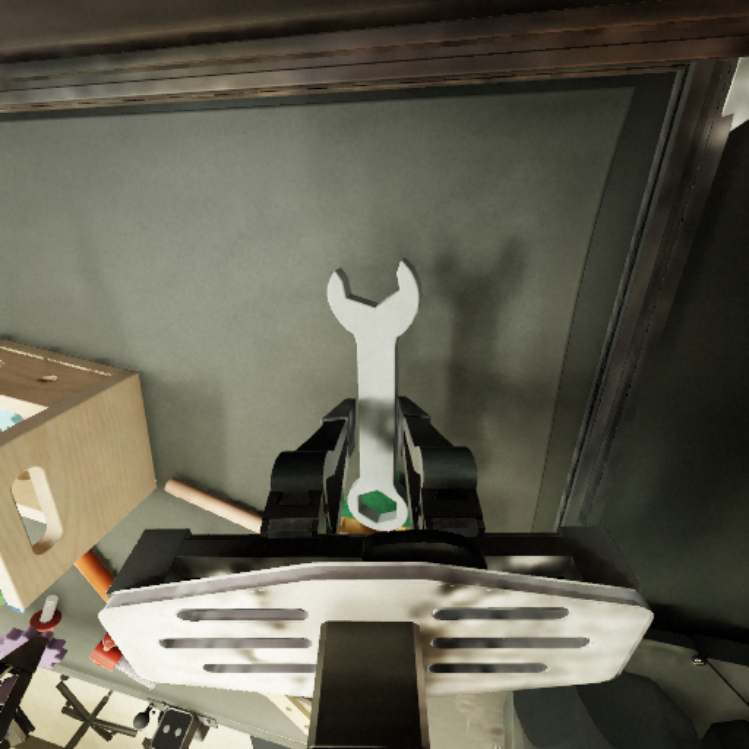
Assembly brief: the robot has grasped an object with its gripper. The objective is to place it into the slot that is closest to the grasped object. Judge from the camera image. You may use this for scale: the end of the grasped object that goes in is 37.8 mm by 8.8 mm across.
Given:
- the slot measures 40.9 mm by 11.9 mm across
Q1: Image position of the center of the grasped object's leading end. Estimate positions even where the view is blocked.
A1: (379, 525)

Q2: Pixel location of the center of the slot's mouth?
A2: (372, 529)

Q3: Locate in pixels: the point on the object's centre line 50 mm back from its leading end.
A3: (378, 462)

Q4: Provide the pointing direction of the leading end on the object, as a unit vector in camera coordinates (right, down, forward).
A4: [0.01, 0.90, 0.44]

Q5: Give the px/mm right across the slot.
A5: 1.6

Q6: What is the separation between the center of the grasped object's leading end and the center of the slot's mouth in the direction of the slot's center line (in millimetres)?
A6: 4 mm

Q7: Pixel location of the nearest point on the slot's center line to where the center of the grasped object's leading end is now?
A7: (371, 524)

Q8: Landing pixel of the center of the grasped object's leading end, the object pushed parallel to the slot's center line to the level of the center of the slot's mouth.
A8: (379, 530)

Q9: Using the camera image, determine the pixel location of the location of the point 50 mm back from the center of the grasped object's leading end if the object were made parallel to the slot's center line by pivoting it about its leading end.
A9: (377, 460)

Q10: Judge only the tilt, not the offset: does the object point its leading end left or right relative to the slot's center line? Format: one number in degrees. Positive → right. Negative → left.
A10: -1

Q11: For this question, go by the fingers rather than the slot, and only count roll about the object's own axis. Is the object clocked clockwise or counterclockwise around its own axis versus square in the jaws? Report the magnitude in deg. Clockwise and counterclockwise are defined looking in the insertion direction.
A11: clockwise, 14°

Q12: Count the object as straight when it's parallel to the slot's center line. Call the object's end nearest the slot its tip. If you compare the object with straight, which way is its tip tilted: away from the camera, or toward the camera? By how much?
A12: Away from the camera, 2 degrees

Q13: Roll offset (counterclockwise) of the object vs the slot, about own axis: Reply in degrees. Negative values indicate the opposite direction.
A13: -1
